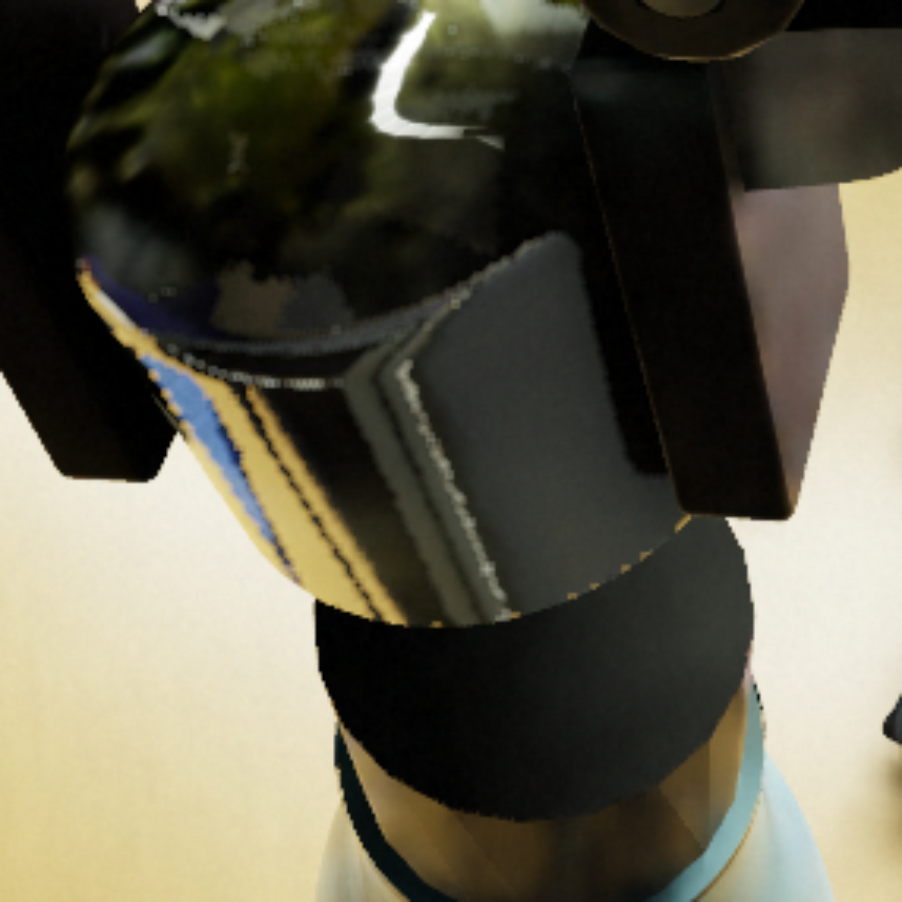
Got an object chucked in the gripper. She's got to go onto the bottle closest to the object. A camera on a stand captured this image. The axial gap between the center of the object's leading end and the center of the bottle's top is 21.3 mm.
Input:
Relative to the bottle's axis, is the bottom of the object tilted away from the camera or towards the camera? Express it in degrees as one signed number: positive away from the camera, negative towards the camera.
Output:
-9

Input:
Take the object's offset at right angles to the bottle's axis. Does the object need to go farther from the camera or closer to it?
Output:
Closer to the camera, by 7.9 mm.

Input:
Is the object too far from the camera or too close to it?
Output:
Too far from the camera, by 7.9 mm.

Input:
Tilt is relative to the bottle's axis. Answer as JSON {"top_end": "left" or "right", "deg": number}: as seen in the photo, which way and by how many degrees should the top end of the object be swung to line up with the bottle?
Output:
{"top_end": "right", "deg": 12}
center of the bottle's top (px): (531, 609)
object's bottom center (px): (487, 386)
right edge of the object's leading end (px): (763, 312)
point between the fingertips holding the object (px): (462, 391)
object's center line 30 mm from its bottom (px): (342, 92)
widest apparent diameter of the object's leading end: 565 px
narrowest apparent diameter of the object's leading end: 432 px
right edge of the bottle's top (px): (754, 581)
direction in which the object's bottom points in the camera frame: [0.32, 0.51, 0.80]
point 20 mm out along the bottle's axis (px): (517, 494)
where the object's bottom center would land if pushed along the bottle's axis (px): (504, 518)
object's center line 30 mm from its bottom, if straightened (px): (453, 135)
